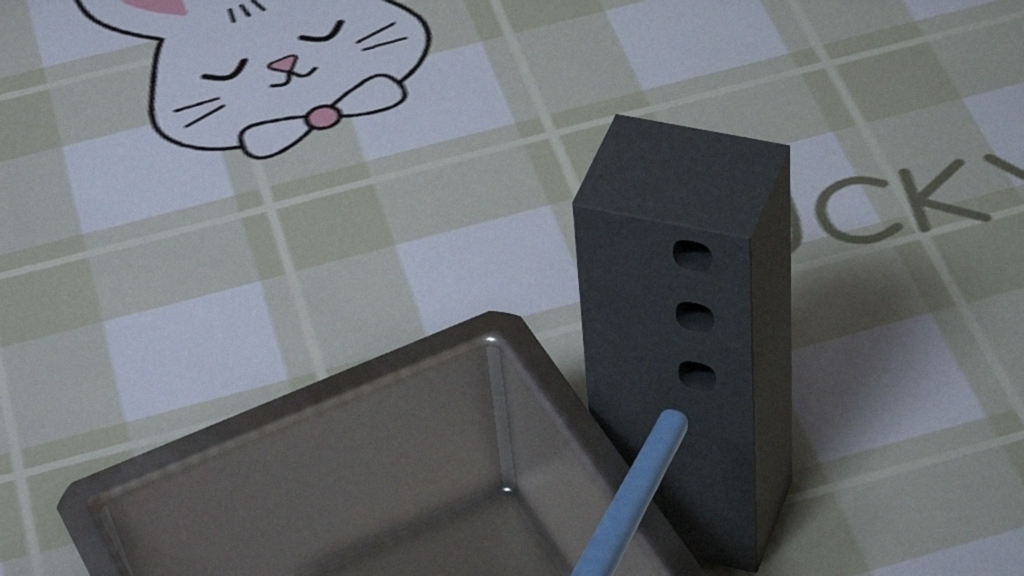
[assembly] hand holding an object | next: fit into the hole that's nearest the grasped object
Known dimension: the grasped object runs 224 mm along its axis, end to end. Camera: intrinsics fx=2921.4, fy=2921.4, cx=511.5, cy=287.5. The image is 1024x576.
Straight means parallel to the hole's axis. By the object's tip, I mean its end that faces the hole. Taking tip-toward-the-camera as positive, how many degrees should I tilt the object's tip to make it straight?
3.3 degrees

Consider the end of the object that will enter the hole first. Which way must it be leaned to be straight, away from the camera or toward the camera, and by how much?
Toward the camera, 3.3°

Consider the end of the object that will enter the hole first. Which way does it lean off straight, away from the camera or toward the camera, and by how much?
Away from the camera, 3.3°

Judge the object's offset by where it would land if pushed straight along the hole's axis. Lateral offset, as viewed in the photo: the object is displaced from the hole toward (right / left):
Right

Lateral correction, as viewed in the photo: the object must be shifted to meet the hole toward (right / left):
Left

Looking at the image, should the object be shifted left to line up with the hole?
Yes

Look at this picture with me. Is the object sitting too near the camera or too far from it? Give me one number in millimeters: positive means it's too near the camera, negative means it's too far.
+1.5 mm

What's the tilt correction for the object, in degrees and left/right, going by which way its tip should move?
3.8° left
